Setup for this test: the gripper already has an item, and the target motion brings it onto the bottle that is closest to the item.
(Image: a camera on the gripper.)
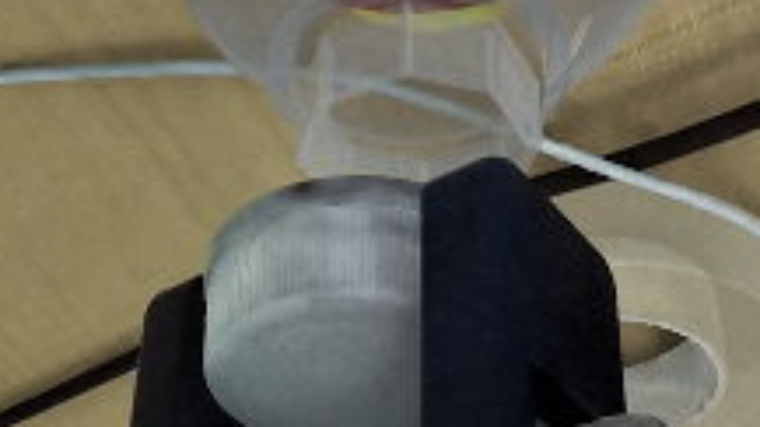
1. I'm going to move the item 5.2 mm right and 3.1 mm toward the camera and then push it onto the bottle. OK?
Yes. It's already straight, so go ahead.
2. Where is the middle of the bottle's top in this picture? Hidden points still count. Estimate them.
[416, 153]
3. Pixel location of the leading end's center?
[359, 274]
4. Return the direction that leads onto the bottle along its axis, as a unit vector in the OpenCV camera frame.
[0.08, -0.81, 0.58]
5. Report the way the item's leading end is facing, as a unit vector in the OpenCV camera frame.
[0.07, -0.82, 0.56]
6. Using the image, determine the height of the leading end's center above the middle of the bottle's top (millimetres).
12.5 mm
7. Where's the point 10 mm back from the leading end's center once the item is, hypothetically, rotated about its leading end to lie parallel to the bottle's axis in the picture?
[356, 362]
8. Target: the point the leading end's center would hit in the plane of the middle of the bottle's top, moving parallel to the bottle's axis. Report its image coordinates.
[362, 174]
